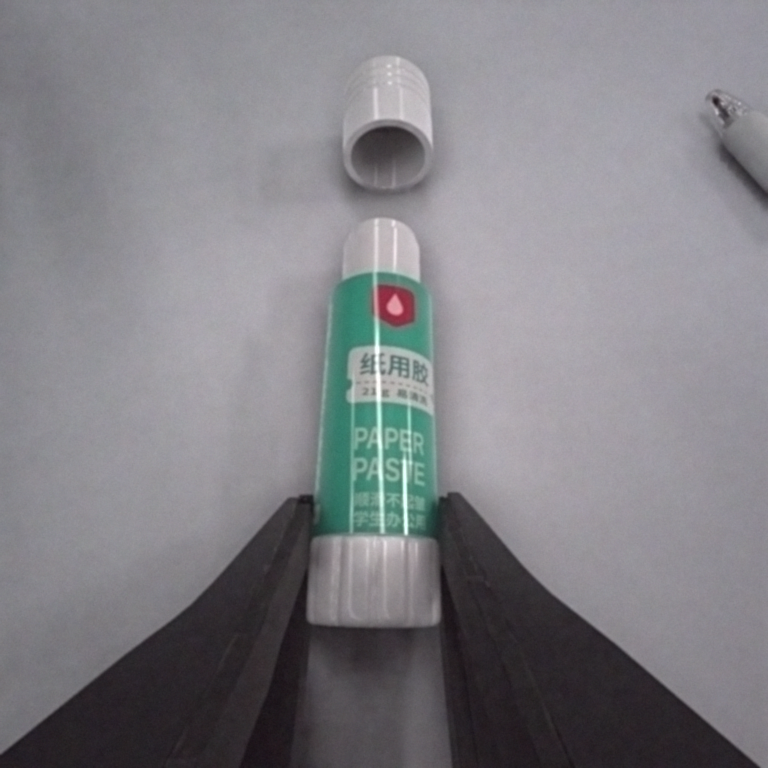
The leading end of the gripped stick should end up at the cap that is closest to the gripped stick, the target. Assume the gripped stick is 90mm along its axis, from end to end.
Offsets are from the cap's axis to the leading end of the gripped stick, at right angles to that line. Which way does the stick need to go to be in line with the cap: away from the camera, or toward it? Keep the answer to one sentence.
It needs to go toward the camera.

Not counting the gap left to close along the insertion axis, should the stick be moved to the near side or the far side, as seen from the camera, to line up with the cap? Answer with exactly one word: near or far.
near

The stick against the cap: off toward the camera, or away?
away

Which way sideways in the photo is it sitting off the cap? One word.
left
